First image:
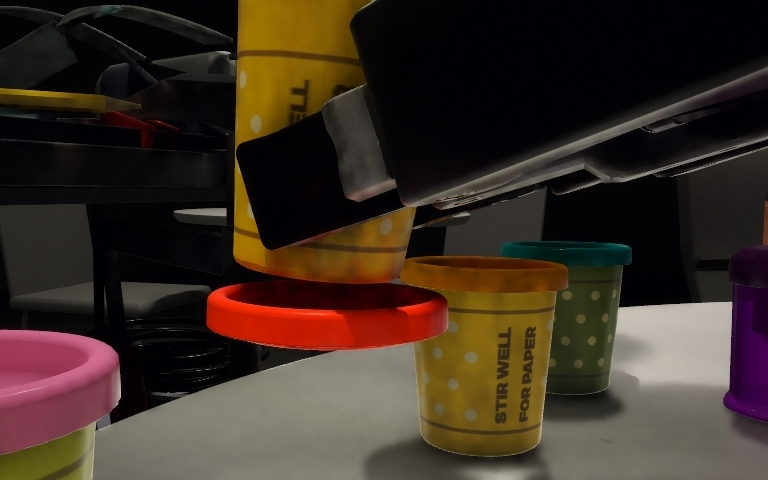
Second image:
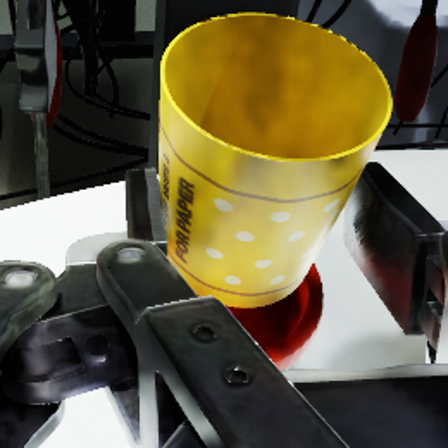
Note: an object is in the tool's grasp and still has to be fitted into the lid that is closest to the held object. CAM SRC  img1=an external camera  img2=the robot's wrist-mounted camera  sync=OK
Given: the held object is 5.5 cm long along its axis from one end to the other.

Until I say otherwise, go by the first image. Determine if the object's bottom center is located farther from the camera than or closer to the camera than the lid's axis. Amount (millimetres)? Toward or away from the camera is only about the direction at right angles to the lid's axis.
6.4 mm farther
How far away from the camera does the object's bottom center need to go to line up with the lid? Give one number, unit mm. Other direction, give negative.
-6.4
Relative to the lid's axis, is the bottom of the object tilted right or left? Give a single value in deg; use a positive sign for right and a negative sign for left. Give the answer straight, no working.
-6.4
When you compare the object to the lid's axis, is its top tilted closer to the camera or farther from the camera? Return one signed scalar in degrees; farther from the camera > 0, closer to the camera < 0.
-2.2
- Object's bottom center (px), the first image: (317, 270)
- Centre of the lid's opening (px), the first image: (329, 294)
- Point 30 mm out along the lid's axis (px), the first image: (330, 153)
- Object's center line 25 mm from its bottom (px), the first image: (330, 157)
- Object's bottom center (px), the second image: (233, 246)
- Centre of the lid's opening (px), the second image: (220, 276)
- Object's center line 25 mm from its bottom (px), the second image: (250, 179)
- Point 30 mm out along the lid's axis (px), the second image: (233, 186)
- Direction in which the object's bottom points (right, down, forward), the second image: [-0.06, 0.75, 0.66]
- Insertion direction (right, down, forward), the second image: [-0.02, 0.82, 0.57]
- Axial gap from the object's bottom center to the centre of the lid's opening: 4.5 mm
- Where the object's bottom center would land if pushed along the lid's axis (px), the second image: (231, 258)
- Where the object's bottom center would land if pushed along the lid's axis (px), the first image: (317, 290)
